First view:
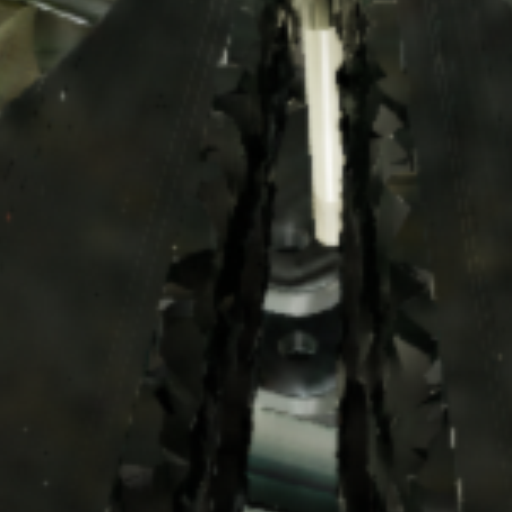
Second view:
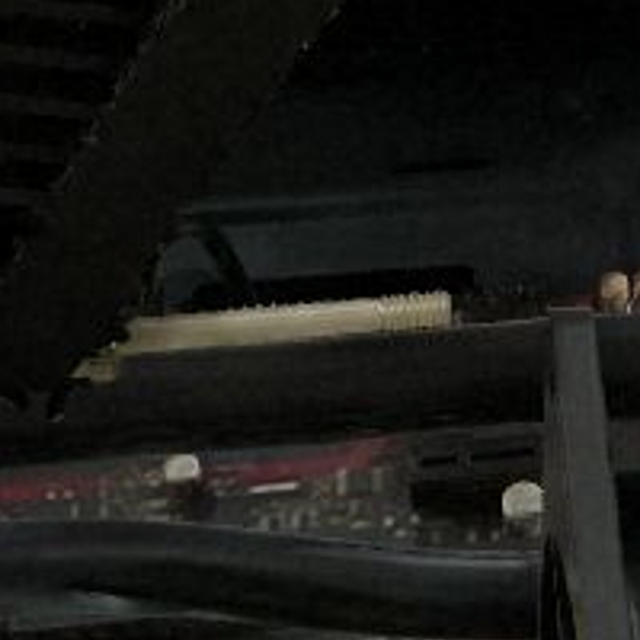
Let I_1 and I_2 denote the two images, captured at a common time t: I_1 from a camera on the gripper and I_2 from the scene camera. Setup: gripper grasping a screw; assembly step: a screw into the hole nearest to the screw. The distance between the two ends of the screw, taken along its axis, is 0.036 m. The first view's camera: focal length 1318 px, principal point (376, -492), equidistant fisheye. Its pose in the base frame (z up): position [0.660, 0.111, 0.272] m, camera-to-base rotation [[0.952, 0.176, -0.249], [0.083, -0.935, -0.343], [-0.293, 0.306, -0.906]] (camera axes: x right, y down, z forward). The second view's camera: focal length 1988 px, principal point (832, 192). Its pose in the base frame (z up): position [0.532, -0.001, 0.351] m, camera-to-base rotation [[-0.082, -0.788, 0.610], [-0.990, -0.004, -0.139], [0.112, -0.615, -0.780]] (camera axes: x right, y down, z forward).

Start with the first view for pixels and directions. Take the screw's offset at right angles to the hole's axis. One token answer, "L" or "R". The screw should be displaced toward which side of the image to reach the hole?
L
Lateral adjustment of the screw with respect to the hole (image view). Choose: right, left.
Left
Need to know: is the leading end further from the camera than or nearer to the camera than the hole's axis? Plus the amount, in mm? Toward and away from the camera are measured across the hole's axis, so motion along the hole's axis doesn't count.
7.3 mm nearer
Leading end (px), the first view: (334, 235)
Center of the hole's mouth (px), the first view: (288, 238)
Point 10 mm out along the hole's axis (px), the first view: (283, 176)
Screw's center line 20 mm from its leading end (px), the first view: (325, 90)
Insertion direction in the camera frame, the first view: [0.01, 0.95, 0.32]
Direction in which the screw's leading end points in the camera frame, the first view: [0.02, 0.95, 0.32]
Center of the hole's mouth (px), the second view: (552, 389)
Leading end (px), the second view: (451, 308)
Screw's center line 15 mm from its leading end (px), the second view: (287, 322)
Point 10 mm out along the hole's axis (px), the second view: (445, 399)
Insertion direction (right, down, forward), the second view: [0.98, -0.07, 0.20]
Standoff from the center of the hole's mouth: 8.9 mm
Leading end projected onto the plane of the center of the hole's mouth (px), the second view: (545, 300)
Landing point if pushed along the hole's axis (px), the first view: (337, 289)
